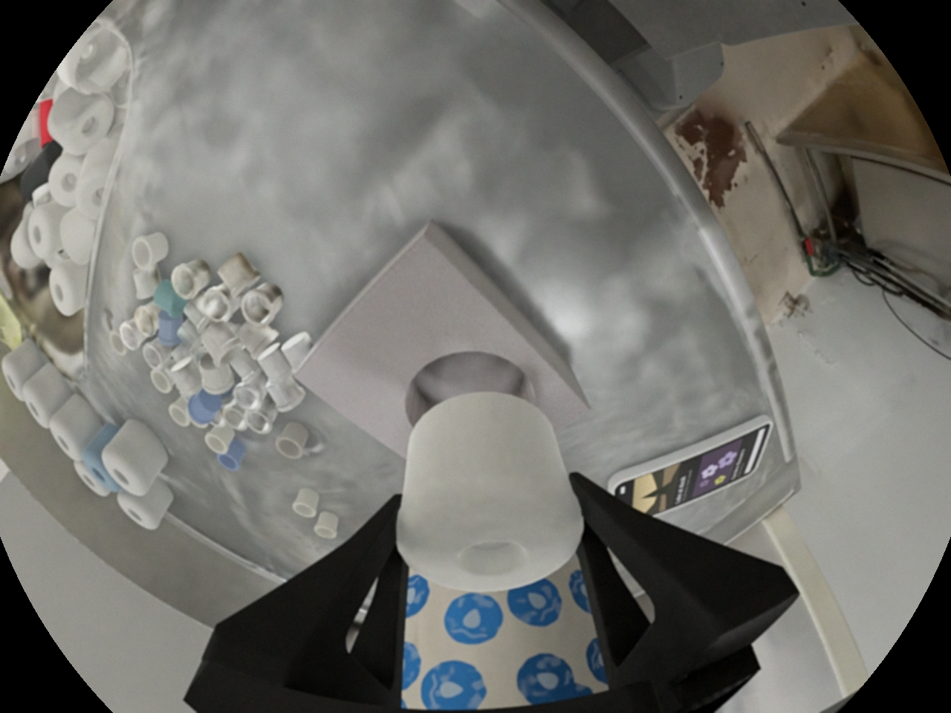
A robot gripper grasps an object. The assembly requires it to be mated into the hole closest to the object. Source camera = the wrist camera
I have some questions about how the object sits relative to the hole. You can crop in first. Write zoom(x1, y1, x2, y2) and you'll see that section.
zoom(260, 270, 670, 680)
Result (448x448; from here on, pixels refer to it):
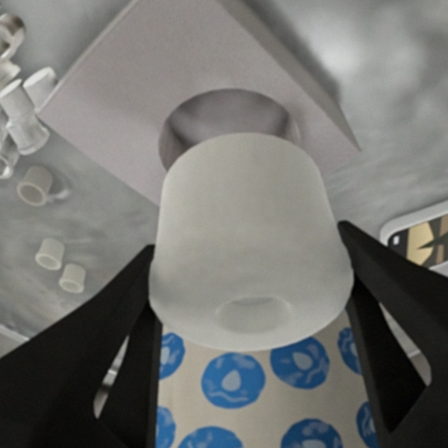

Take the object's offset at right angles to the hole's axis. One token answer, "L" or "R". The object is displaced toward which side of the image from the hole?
R

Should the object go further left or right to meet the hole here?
left

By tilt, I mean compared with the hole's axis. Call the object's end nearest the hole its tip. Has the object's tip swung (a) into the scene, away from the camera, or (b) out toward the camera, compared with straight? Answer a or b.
a

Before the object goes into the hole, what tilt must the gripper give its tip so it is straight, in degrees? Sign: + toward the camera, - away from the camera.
+3.6°

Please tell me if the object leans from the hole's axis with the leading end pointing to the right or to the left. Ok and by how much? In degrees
0.4 degrees left

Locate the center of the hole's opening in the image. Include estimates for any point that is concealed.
(229, 150)

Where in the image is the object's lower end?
(243, 199)

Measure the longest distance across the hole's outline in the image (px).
142

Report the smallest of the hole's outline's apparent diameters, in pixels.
111

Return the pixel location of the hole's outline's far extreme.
(233, 200)

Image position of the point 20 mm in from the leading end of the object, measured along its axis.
(246, 241)

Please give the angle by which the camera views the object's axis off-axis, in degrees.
42.9

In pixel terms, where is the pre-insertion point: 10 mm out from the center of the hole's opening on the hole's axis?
(230, 166)

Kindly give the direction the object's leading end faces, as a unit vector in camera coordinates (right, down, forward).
[-0.04, -0.45, 0.89]

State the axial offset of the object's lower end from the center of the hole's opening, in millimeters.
28.7

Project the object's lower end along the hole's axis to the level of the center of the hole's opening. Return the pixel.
(239, 149)
